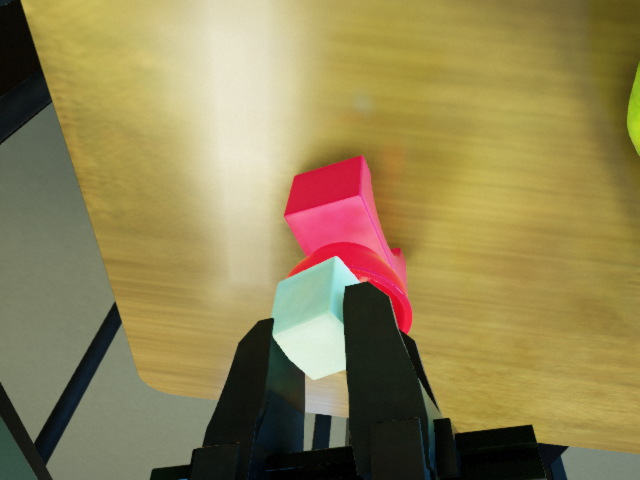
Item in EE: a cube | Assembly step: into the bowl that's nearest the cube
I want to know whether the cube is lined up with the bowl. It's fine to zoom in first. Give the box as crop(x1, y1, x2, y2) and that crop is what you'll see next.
crop(230, 140, 490, 400)
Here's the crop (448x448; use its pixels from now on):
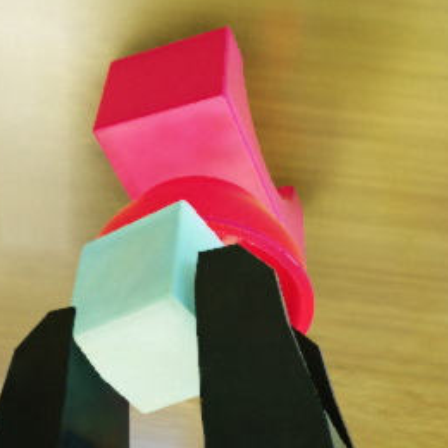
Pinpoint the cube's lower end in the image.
[168, 260]
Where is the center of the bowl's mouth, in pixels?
[193, 307]
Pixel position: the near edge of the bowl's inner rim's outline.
[202, 230]
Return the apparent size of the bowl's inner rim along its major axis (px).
215
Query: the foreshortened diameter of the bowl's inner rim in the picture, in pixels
140
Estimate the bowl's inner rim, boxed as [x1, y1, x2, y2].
[87, 230, 301, 372]
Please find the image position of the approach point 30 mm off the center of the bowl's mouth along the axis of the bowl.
[181, 442]
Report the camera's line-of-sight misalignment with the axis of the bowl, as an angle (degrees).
50
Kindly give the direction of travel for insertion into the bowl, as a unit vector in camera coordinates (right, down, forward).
[0.10, -0.65, 0.76]
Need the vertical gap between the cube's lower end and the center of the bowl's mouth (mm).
0.8
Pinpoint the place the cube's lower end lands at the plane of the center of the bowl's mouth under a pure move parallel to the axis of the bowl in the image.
[168, 257]
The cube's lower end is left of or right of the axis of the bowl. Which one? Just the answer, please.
Left
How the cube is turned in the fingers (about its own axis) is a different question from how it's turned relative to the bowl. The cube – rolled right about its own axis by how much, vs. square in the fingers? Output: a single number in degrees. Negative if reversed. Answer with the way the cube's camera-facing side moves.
-12
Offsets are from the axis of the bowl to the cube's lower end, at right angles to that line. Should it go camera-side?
No.
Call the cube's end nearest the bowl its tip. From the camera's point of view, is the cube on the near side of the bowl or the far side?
The near side.
